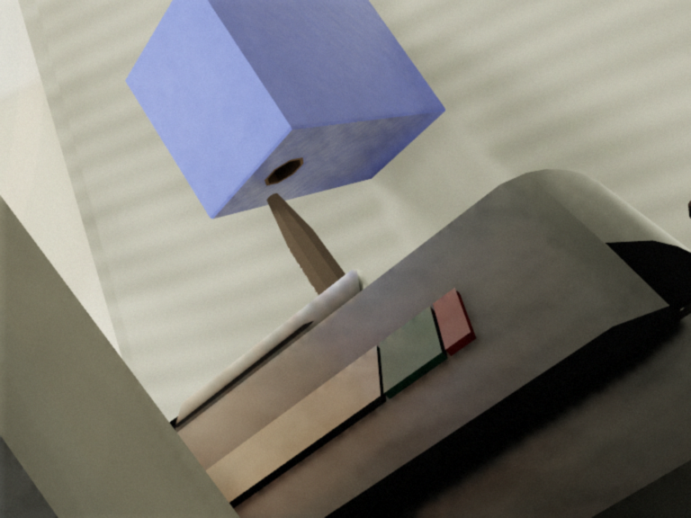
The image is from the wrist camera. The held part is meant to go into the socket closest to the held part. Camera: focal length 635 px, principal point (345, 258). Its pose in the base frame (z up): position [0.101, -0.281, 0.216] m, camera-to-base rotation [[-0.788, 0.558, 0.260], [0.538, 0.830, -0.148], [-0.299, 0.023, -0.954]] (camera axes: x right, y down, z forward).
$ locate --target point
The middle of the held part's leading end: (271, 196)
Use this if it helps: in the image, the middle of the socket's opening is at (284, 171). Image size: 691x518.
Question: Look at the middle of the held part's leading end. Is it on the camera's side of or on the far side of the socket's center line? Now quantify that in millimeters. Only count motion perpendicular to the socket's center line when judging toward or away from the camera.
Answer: 1 mm to the far side
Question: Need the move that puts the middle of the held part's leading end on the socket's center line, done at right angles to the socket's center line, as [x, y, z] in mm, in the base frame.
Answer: [-5.2, 0.0, -1.0]
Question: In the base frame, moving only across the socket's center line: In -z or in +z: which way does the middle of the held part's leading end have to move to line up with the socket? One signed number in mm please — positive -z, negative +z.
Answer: 1
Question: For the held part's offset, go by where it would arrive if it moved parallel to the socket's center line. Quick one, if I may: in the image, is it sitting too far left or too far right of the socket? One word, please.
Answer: left
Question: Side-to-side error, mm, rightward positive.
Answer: -5 mm
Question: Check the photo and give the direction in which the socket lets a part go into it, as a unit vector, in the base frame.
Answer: [0.00, -1.00, 0.00]
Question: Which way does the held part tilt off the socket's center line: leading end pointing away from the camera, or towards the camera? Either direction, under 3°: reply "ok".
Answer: Away
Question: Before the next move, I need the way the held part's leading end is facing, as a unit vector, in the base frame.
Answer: [0.05, -1.00, -0.08]
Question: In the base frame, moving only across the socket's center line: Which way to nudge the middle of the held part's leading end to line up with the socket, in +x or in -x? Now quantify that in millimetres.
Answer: 5 mm -x
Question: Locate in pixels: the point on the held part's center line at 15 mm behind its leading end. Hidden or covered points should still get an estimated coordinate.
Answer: (308, 250)
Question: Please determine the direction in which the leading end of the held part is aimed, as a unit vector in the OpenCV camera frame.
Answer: [-0.55, -0.80, 0.24]
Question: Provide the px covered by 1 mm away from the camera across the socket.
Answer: 1.4
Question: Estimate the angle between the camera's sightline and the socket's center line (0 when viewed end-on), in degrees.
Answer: 72
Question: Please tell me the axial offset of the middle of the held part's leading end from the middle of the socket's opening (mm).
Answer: 3
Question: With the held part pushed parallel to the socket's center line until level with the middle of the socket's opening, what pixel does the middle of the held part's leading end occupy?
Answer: (264, 185)
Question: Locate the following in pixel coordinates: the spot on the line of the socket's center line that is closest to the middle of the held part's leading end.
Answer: (291, 182)
